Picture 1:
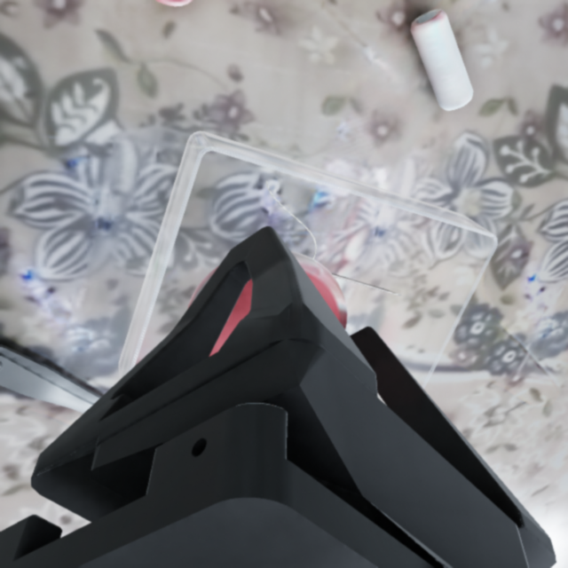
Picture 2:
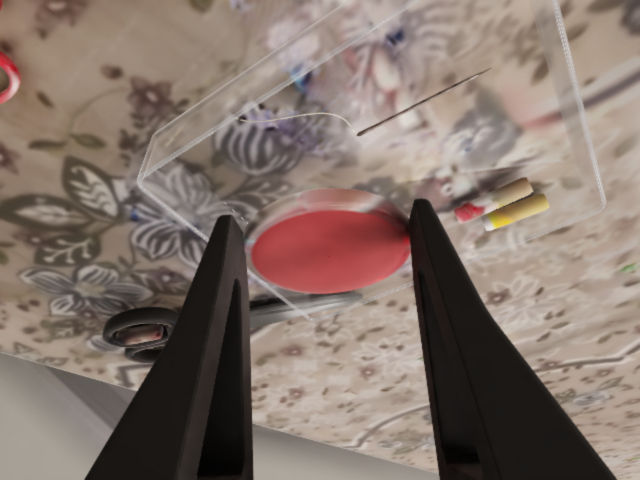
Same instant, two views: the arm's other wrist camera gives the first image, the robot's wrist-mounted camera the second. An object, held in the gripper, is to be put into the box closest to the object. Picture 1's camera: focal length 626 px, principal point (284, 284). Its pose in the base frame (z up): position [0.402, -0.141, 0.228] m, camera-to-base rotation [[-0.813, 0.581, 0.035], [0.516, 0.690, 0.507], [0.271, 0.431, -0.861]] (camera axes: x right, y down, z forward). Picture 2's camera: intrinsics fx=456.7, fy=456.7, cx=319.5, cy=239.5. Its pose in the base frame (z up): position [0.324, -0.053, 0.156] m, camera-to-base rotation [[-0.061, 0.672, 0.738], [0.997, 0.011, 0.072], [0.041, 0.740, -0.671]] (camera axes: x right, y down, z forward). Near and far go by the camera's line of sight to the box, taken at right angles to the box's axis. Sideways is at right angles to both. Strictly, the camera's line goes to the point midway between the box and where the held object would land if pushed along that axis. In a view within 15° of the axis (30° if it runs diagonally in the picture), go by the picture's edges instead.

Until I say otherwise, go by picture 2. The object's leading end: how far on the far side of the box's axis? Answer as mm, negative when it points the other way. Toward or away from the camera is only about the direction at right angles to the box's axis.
8
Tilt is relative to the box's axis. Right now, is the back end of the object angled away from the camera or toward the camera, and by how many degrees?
Away from the camera, 9 degrees
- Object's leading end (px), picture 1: (266, 317)
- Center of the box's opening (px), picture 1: (316, 318)
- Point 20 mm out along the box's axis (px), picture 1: (337, 351)
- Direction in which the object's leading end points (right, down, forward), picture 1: [-0.16, -0.53, 0.83]
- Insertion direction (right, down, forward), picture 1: [-0.27, -0.43, 0.86]
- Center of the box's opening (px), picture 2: (383, 196)
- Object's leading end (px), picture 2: (327, 239)
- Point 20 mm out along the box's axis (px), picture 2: (394, 251)
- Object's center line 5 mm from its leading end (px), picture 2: (328, 254)
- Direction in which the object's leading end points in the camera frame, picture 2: [-0.06, -0.83, 0.55]
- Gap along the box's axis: 6 mm
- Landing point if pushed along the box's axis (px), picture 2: (326, 224)
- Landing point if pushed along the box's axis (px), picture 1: (261, 308)
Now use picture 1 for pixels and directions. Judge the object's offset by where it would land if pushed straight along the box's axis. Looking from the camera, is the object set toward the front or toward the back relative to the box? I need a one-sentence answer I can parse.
It is set toward the front.
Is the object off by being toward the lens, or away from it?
Toward the lens, 14 mm.
